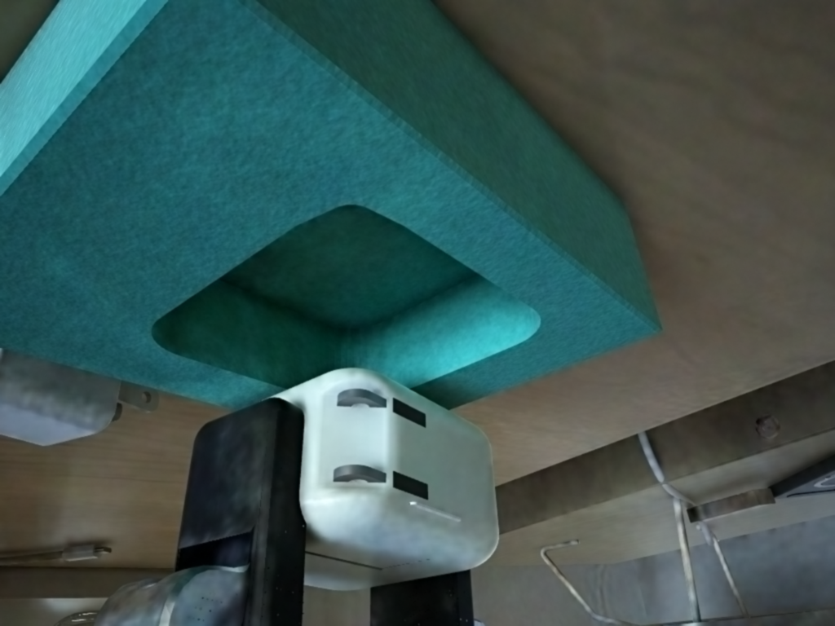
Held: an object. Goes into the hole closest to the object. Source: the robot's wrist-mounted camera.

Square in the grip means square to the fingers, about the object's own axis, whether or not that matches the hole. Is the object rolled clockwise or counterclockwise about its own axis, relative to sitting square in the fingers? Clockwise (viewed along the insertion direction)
counterclockwise
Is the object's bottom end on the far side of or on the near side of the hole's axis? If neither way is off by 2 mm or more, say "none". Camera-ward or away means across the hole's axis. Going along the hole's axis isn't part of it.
far side
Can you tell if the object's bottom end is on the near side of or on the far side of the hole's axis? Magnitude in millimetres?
33.9 mm to the far side
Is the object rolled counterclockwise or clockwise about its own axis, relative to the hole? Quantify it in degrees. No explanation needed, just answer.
2.7 degrees clockwise
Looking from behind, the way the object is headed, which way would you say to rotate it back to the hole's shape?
Counterclockwise.
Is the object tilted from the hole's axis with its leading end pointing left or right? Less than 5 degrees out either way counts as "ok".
ok
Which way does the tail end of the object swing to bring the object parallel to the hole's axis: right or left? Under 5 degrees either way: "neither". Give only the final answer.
neither
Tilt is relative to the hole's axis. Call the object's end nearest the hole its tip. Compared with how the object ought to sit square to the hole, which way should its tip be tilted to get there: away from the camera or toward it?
Toward it
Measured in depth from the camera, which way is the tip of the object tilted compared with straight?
Away from the camera
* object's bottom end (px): (351, 420)
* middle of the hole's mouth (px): (353, 333)
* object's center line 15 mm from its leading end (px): (349, 493)
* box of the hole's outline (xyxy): [128, 190, 561, 410]
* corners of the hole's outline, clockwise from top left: (128, 339), (347, 190), (561, 326), (356, 410)
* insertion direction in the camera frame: [-0.08, -0.87, 0.49]
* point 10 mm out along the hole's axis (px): (355, 390)
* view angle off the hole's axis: 62.2 degrees
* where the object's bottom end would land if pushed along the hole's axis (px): (351, 409)
